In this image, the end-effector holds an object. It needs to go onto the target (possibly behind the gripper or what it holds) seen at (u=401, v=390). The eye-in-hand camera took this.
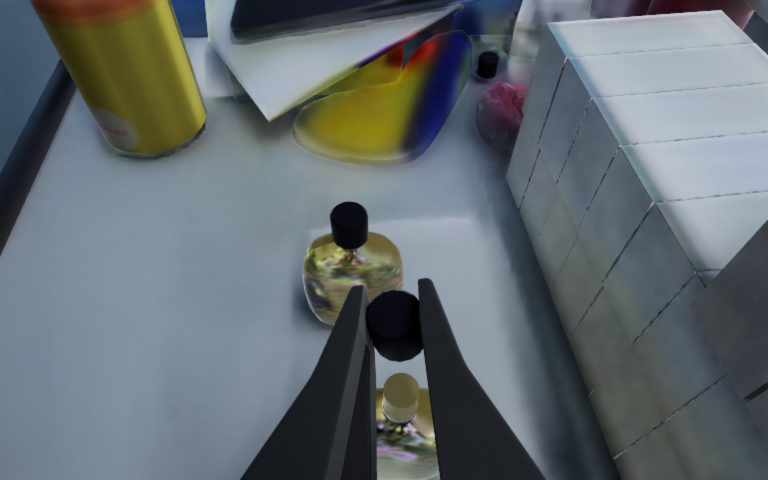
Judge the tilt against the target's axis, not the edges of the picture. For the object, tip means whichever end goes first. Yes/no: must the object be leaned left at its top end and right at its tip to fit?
no
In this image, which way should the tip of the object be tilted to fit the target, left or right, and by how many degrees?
Left, 8 degrees
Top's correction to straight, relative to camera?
3° away from the camera.
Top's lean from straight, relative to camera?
3° toward the camera.
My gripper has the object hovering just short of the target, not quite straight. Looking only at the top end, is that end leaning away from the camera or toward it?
Toward the camera.
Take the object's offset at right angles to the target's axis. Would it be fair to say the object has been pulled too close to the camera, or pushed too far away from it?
pushed
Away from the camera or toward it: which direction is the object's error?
Away from the camera.
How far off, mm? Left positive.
1.3 mm
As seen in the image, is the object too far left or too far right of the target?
Too far left
